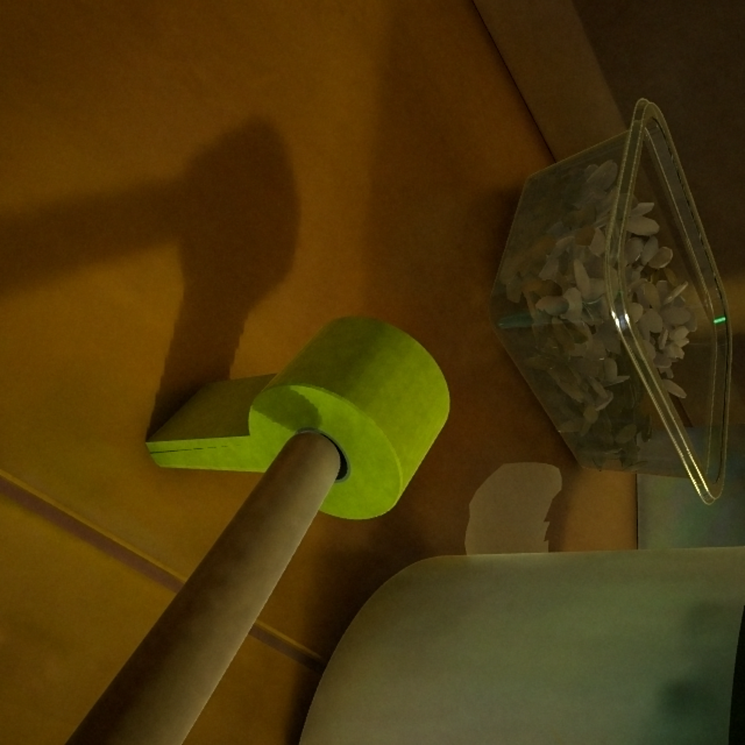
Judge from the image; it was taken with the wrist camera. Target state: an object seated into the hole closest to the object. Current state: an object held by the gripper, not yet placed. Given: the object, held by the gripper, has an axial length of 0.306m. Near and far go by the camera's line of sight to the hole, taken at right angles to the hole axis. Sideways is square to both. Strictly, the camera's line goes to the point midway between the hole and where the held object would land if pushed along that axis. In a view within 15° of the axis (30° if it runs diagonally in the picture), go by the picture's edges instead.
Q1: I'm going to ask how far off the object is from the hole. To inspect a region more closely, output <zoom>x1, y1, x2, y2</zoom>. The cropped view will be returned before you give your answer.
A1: <zoom>160, 350, 410, 600</zoom>
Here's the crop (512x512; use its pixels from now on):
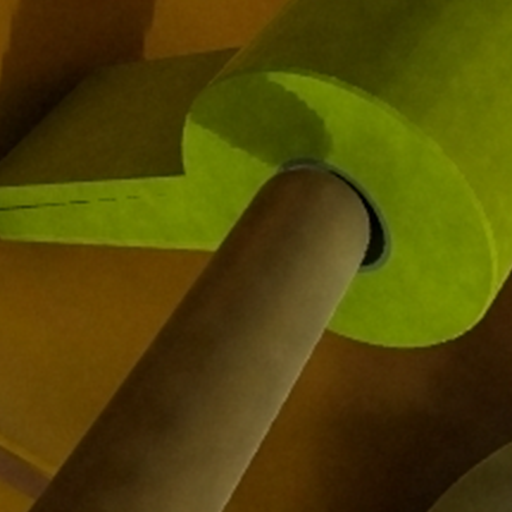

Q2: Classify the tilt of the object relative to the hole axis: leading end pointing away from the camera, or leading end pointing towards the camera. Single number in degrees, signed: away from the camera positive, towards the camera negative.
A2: 11

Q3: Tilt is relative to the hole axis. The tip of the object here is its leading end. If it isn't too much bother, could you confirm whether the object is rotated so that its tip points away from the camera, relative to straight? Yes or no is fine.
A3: Yes

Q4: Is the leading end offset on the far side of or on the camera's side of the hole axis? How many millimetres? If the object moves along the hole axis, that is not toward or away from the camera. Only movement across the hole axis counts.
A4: Camera's side, 9.3 mm

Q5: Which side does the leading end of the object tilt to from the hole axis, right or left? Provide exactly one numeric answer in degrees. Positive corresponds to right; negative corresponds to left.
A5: -4

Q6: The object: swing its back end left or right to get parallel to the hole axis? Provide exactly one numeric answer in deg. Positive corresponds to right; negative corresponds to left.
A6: -4

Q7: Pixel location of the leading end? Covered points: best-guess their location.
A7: (322, 206)

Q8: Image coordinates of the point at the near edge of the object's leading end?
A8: (347, 171)

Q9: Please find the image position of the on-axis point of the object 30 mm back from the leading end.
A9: (189, 420)

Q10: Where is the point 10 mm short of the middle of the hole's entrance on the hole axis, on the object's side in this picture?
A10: (282, 281)

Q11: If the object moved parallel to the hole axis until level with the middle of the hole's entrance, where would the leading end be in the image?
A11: (355, 163)
